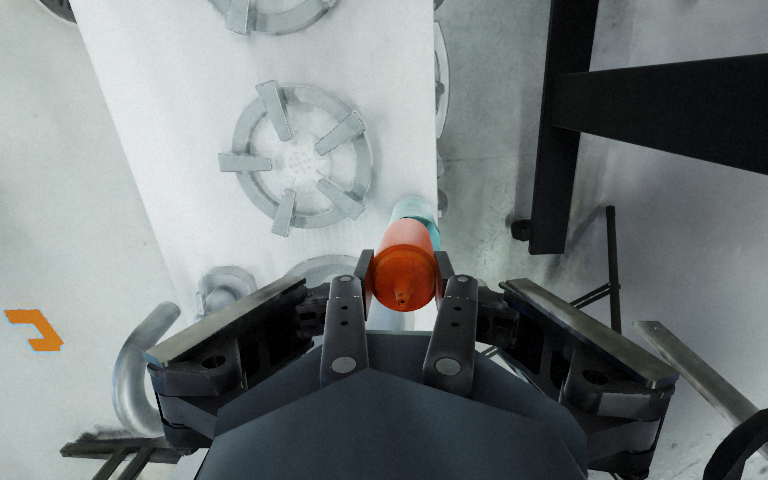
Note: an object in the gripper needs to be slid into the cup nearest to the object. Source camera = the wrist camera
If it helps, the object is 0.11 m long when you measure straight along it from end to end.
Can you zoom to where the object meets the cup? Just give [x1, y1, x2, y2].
[250, 150, 500, 400]
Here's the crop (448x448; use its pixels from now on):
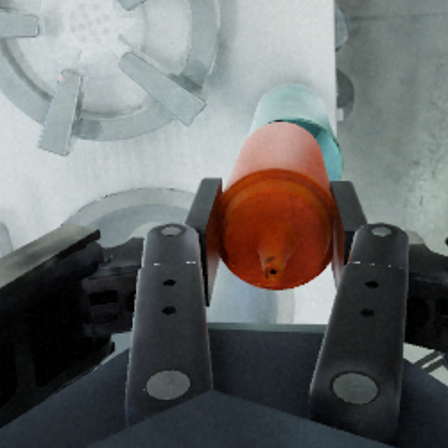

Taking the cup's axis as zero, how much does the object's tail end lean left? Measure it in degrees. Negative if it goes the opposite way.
0.4

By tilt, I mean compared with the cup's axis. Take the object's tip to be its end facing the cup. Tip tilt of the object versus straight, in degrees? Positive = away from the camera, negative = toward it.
+10.9°

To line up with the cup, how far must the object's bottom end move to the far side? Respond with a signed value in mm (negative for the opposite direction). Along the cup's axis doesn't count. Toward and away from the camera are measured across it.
14

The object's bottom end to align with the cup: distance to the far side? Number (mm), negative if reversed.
14

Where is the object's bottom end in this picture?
(280, 163)

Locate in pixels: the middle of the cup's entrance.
(291, 167)

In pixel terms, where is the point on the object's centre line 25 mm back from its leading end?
(279, 178)

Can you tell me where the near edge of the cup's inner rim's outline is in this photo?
(291, 120)

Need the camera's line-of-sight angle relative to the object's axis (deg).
12.8

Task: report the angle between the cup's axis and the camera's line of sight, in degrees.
24.0

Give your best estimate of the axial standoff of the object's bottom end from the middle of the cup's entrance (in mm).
27

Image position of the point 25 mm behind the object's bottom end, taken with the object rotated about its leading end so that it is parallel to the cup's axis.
(280, 190)

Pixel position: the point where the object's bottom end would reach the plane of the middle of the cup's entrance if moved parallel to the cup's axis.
(281, 138)

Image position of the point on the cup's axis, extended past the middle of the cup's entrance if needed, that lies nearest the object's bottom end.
(291, 193)
